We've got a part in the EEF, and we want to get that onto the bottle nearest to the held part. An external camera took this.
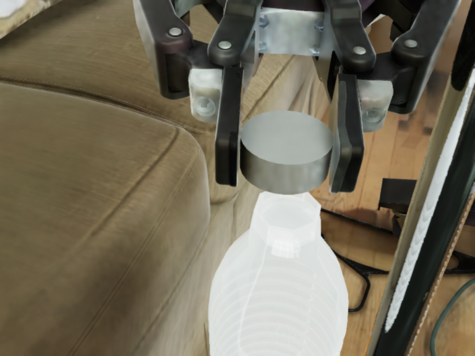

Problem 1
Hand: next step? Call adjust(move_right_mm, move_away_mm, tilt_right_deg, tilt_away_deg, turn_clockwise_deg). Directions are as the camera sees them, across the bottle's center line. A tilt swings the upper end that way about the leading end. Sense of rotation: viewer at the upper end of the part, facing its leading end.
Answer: adjust(2.6, 1.5, 0, -1, 0)
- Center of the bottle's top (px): (287, 207)
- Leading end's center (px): (284, 165)
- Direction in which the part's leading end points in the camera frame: [-0.02, 0.76, 0.64]
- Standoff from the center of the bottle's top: 21.0 mm
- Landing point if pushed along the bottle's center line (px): (280, 210)
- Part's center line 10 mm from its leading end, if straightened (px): (286, 141)
